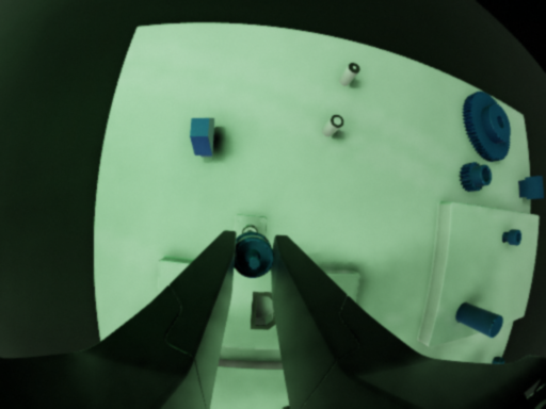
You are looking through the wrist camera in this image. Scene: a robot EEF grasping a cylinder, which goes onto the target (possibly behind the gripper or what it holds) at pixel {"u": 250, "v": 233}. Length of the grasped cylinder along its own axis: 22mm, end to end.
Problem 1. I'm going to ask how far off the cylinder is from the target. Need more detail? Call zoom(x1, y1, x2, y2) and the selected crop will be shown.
zoom(210, 180, 320, 290)
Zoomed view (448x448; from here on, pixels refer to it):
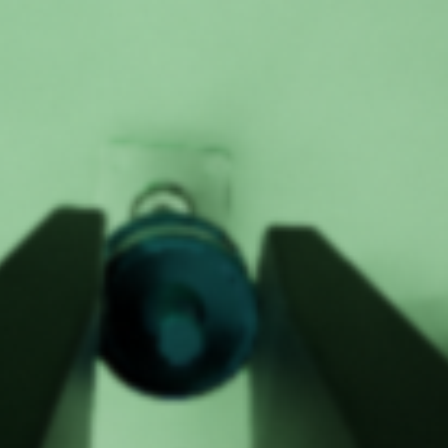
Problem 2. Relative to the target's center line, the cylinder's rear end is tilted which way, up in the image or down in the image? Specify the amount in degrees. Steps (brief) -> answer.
Leading end at (169, 287)
20 mm back along its center line: (177, 332)
If it were straight, that would be at (171, 329)
The difference has a component of 3.1 px down in the image
At about 13.32 px/mm, that's 3.1 / 13.32 = 0.2 mm
Its rear end leans asin(0.2 / 20) = 1° that way, so its leading end points up in the image
=> down, 1 degree
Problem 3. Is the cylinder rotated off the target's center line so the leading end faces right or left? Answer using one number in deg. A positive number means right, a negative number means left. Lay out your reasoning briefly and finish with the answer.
Leading end at (169, 287)
20 mm back along its center line: (177, 332)
If it were straight, that would be at (171, 329)
The difference has a component of 6.5 px right
At about 13.69 px/mm, that's 6.5 / 13.69 = 0.5 mm
Its rear end leans asin(0.5 / 20) = 1° that way, so its leading end points left
=> -1
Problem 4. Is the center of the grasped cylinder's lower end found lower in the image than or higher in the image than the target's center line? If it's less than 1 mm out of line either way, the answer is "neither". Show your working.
Leading end at (169, 287), target at (163, 220)
Gap along the axis ≈ 33.0 mm
Pushed straight on, it lands at (166, 245)
Its miss has a component of 25.4 px down in the image
Scale that way ≈ 8.05 px/mm
Offset = 25.4 / 8.05 = 3.2 mm
=> lower
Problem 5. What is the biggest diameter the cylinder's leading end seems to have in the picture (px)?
160 px
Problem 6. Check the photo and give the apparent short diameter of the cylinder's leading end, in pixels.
153 px
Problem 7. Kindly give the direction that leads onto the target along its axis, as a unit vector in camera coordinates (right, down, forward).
[-0.09, 0.02, 1.00]
